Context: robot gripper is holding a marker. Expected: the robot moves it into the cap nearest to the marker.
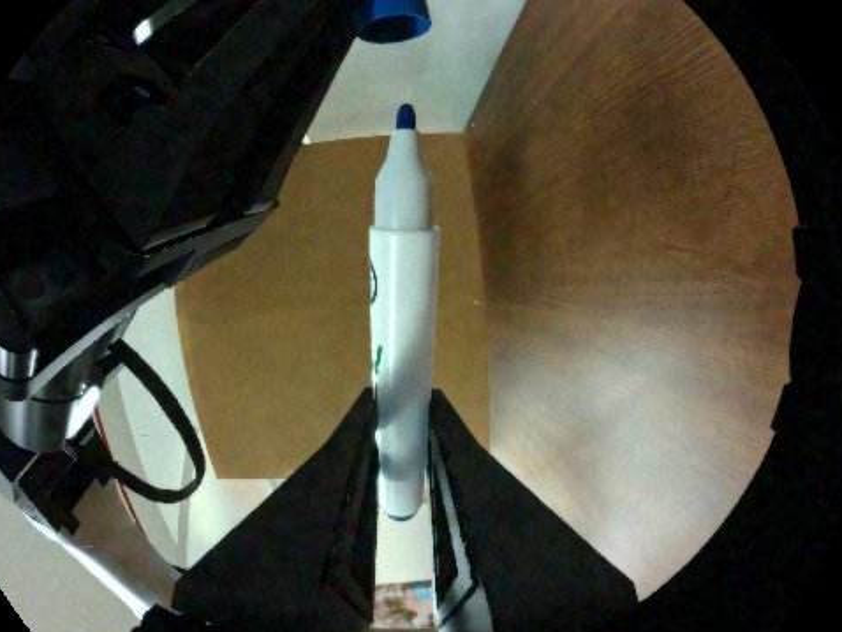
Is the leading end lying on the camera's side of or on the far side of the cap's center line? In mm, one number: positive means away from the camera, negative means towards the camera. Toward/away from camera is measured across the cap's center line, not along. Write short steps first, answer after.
Leading end at (406, 103), cap at (394, 29)
Gap along the axis ≈ 16.9 mm
Pushed straight in, it lands at (394, 36)
Its miss has a component of 6.7 px away from the camera
Scale that way ≈ 1.84 px/mm
Offset = 6.7 / 1.84 = 3.6 mm
Answer: 3.6
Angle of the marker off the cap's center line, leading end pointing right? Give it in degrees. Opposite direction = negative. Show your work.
Leading end at (406, 103)
50 mm back along its center line: (403, 319)
If it were straight, that would be at (436, 317)
The difference has a component of 33.3 px left
At about 4.15 px/mm, that's 33.3 / 4.15 = 8.0 mm
Its back end leans asin(8.0 / 50) = 9° that way, so its leading end points right
Answer: 9
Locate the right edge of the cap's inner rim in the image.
(427, 25)
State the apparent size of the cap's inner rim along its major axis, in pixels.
67 px
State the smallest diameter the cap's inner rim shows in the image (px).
26 px
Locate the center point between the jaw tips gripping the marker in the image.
(403, 402)
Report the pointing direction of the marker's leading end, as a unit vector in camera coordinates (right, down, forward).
[0.01, -0.89, -0.45]
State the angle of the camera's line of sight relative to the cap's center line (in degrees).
63°
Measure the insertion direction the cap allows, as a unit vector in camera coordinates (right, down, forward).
[-0.15, -0.88, -0.45]
